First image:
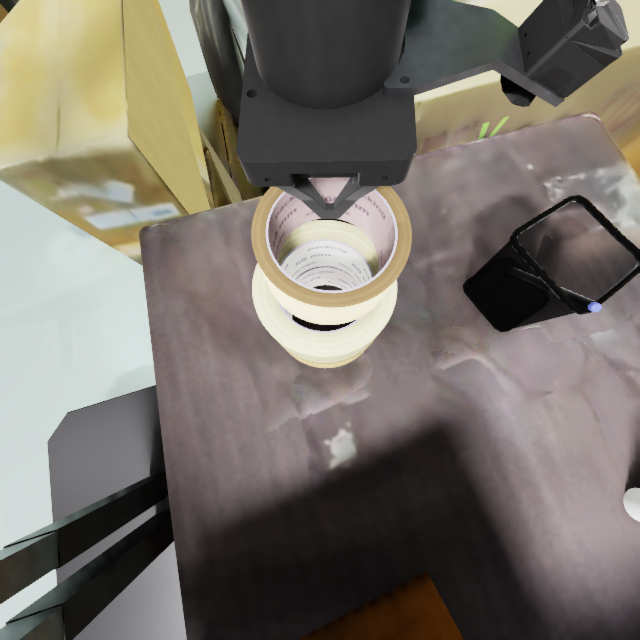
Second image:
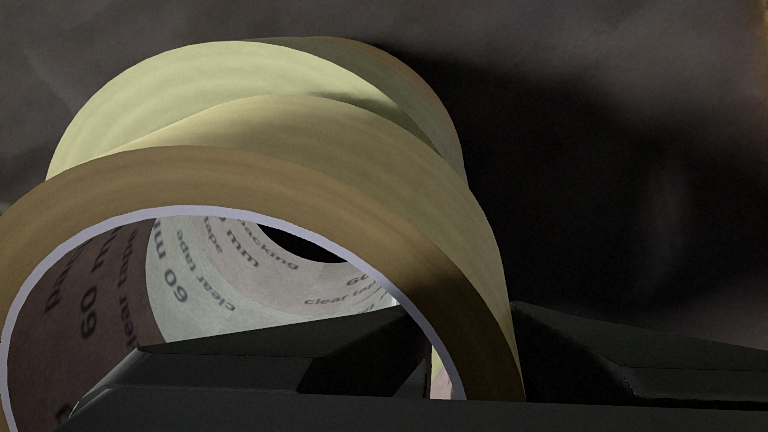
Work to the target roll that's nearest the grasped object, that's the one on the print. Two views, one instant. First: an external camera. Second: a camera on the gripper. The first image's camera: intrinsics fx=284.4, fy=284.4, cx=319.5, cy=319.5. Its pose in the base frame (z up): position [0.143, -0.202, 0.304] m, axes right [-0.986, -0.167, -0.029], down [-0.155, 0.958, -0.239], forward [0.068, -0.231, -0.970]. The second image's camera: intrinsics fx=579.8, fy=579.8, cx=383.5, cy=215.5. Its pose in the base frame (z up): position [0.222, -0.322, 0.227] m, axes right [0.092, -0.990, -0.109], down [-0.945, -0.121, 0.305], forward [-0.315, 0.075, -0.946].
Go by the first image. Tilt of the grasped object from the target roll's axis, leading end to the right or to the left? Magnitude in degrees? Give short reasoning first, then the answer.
Leading end at [328, 262]
30 mm back along its center line: [330, 243]
If it were straight, that would be at [328, 243]
The difference has a component of 1.9 px to the right
At about 1.53 px/mm, that's 1.9 / 1.53 = 1.2 mm
Its back end leans asin(1.2 / 30) = 2° that way, so its leading end points to the left
Answer: Left, 2°
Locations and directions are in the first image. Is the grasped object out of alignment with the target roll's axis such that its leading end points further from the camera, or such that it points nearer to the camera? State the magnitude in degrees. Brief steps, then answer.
Leading end at [328, 262]
30 mm back along its center line: [330, 243]
If it were straight, that would be at [328, 243]
The difference has a component of 0.4 px nearer to the camera
At about 1.39 px/mm, that's 0.4 / 1.39 = 0.3 mm
Its back end leans asin(0.3 / 30) = 1° that way, so its leading end points further from the camera
Answer: Further, 1°
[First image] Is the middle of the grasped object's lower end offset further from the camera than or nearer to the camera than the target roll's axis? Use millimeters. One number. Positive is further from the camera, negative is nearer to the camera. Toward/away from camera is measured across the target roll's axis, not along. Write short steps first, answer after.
The first image: leading end at [328, 262], target roll at [324, 284]
The second image: leading end at [299, 298], target roll at [251, 274]
Let g be the gap along the axis, d the offset away from the first image's camera, and s the offset to the right in the first image
s ≈ 3.6 mm
In the first image it looks 15.6 mm out along the axis: 0.36 g + 0.93 d - 0.02 s = 15.6
In the second image it looks -2.2 mm out along the axis: 0.5 g - 0.6 d + 0.62 s = -2.2
Solving: g = 7.8 mm, d = 13.8 mm
Answer: 13.8
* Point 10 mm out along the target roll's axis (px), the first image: [324, 279]
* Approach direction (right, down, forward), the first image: [0.03, 0.24, 0.97]
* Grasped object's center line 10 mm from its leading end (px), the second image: [287, 320]
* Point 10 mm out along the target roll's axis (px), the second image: [237, 291]
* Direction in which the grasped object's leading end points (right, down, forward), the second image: [0.12, -0.35, 0.93]
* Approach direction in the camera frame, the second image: [0.11, -0.31, 0.95]
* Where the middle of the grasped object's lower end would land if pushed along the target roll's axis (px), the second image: [306, 285]
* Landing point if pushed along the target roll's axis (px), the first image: [328, 267]
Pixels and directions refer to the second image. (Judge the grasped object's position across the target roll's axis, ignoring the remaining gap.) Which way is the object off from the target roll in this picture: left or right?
right
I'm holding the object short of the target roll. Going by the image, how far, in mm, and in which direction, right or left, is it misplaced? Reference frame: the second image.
14.1 mm, right
